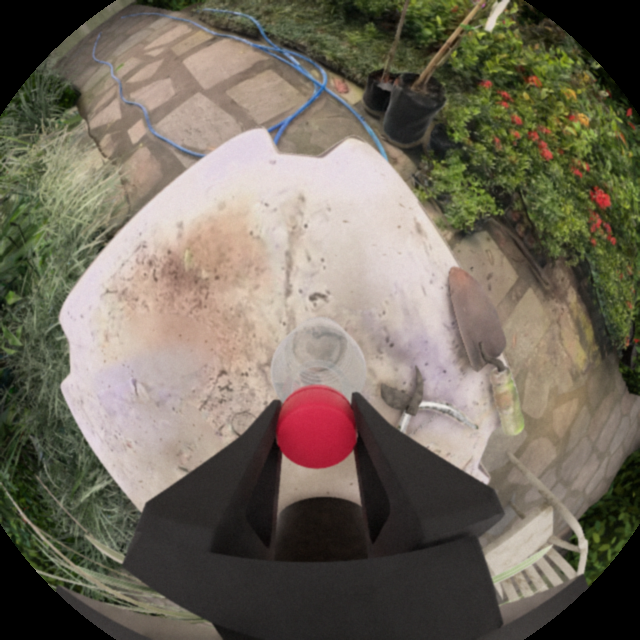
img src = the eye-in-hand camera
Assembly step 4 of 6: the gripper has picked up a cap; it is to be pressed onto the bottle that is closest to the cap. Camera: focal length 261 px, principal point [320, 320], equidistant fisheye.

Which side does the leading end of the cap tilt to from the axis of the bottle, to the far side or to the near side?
near side
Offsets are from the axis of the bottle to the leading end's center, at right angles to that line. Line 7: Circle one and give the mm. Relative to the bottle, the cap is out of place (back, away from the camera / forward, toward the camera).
Back, away from the camera, 5 mm
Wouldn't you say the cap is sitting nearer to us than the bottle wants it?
No
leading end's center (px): [316, 417]
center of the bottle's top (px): [317, 403]
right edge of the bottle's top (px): [345, 404]
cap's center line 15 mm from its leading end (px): [316, 435]
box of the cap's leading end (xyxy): [280, 384, 353, 446]
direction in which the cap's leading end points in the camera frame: [-0.01, -0.13, 0.99]
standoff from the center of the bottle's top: 3 mm
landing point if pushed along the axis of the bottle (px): [316, 414]
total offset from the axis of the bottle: 5 mm
